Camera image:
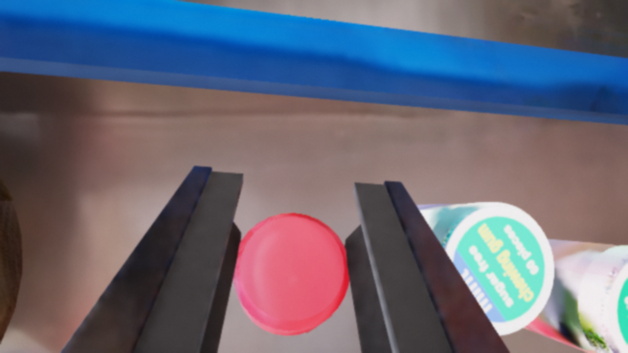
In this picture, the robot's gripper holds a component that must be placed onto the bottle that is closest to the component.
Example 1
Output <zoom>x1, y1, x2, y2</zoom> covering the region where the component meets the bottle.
<zoom>190, 163, 380, 353</zoom>
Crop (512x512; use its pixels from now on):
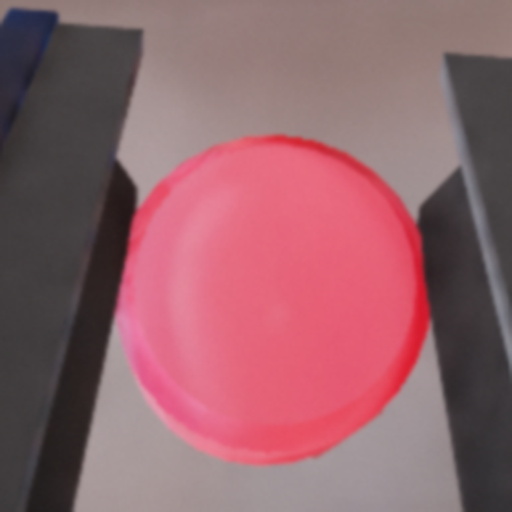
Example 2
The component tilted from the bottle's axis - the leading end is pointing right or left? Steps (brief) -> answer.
Leading end at (266, 318)
20 mm back along its center line: (277, 276)
If it were straight, that would be at (304, 354)
The difference has a component of 24.9 px left
At about 11.21 px/mm, that's 24.9 / 11.21 = 2.2 mm
Its tail end leans asin(2.2 / 20) = 6° that way, so its leading end points right
So: Right
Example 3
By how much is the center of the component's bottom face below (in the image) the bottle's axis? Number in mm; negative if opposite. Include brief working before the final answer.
Leading end at (266, 318), bottle at (302, 356)
Gap along the axis ≈ 14.5 mm
Pushed straight on, it lands at (244, 298)
Its miss has a component of 59.8 px up in the image
Scale that way ≈ 8.72 px/mm
Offset = 59.8 / 8.72 = 6.9 mm
So: -6.9
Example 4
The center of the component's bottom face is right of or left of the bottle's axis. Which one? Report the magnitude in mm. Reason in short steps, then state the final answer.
Leading end at (266, 318), bottle at (302, 356)
Gap along the axis ≈ 14.5 mm
Pushed straight on, it lands at (244, 298)
Its miss has a component of 57.5 px left
Scale that way ≈ 8.52 px/mm
Offset = 57.5 / 8.52 = 6.7 mm
So: Left, 6.7 mm
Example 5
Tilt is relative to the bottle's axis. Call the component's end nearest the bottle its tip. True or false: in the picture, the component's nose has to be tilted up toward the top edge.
True
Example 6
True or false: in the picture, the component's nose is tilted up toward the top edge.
False
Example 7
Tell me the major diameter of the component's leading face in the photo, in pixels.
282 px
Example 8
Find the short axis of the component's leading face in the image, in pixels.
278 px
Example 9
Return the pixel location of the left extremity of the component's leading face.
(124, 326)
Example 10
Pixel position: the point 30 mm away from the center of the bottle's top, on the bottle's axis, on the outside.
(367, 417)
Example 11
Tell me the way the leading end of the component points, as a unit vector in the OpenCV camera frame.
[-0.10, 0.40, 0.91]
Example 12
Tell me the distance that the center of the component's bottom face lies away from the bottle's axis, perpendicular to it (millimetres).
9.6 mm
